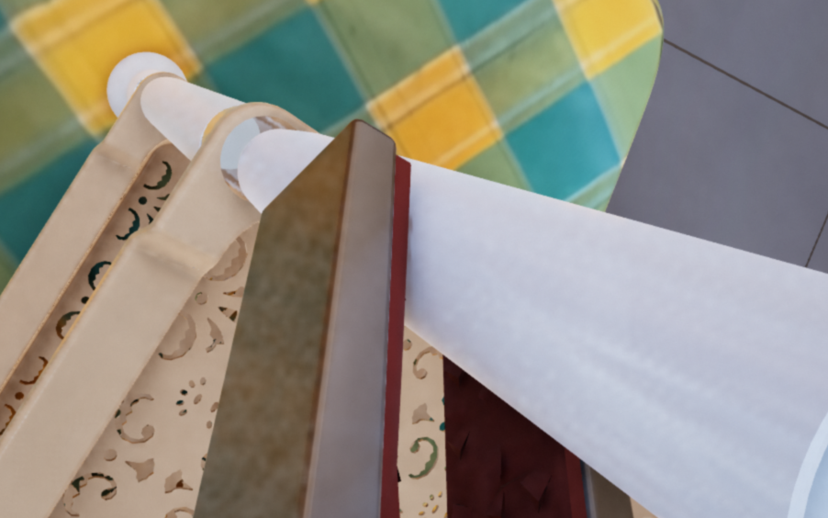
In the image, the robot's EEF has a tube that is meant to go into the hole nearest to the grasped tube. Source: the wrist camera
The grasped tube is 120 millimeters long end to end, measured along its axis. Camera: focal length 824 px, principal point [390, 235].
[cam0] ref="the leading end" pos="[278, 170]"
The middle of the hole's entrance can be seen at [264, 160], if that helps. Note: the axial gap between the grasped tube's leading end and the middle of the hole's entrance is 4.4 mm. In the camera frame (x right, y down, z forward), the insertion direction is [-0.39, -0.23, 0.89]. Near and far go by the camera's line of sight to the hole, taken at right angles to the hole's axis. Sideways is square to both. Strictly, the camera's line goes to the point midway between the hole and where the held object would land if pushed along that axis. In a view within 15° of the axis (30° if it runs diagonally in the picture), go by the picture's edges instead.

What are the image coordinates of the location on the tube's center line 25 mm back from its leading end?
[321, 192]

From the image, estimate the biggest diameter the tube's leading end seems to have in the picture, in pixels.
85

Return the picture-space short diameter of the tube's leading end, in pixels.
81

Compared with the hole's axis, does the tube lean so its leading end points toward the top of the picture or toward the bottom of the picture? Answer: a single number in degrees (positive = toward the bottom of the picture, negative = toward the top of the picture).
+2

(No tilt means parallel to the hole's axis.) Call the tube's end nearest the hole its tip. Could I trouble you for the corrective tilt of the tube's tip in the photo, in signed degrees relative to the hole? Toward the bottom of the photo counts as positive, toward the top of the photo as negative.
-2°

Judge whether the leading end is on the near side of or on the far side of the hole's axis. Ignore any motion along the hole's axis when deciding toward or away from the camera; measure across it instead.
Far side

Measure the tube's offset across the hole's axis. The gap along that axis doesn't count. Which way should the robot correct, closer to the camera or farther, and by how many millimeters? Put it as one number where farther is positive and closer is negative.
-1.9 mm

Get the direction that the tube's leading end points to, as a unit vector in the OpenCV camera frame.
[-0.39, -0.20, 0.90]

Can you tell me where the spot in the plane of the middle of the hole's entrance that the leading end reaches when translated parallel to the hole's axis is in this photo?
[272, 166]

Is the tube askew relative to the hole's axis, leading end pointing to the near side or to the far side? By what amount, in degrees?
1° to the far side
